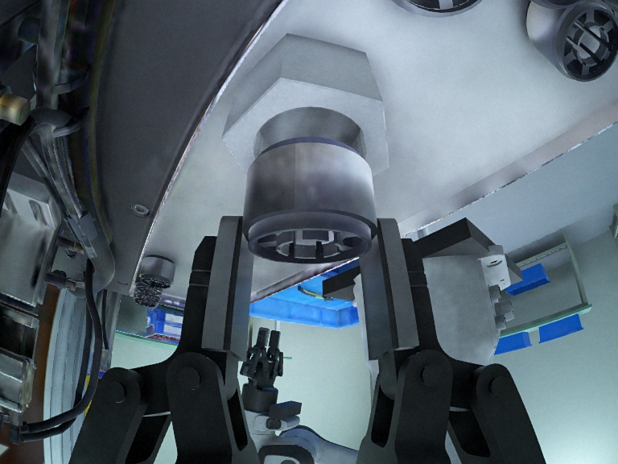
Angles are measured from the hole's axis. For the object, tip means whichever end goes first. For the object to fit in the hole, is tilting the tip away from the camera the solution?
Yes
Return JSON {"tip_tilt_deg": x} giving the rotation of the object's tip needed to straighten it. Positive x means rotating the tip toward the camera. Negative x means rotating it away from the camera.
{"tip_tilt_deg": -8.8}
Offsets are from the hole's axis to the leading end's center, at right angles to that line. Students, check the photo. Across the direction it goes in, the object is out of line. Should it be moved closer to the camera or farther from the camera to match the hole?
Farther
